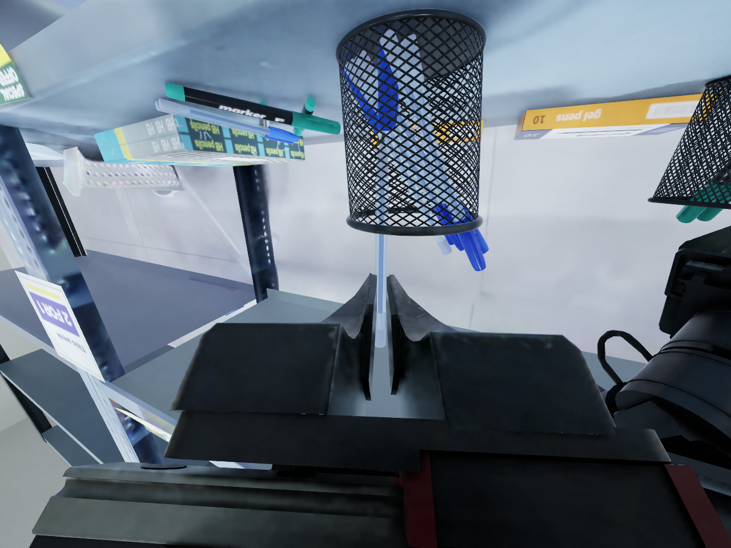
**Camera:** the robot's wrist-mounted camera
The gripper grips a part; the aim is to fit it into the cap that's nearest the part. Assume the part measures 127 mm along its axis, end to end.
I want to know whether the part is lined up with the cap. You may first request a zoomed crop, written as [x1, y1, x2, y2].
[340, 100, 440, 200]
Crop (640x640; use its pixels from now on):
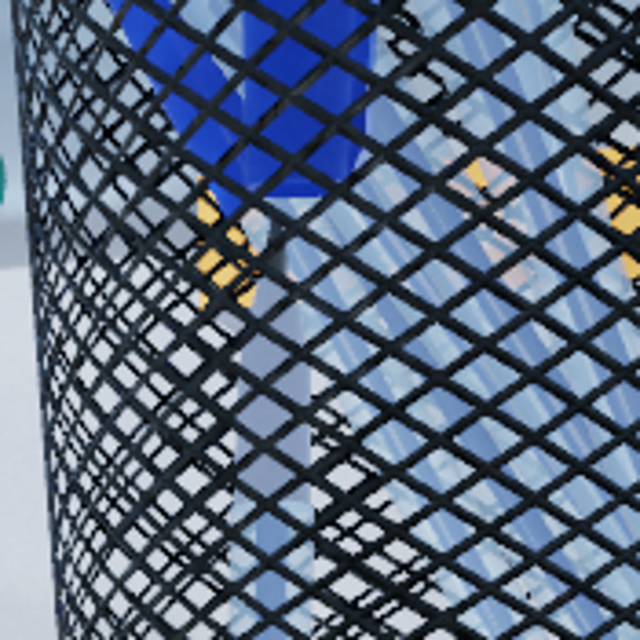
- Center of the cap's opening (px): (298, 190)
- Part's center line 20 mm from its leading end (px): (272, 450)
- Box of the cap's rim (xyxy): [255, 182, 341, 197]
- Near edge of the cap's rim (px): (298, 182)
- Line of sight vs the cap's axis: 81°
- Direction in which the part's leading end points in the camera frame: [0.00, -0.99, -0.17]
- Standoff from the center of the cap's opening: 1.4 mm
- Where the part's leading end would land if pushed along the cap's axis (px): (276, 190)
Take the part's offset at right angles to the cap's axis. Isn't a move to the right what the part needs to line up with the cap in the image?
Yes
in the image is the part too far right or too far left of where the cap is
too far left
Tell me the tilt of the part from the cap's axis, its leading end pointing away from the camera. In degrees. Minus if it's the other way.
12
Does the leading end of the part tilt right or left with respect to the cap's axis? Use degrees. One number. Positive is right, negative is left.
1
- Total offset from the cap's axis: 1.9 mm
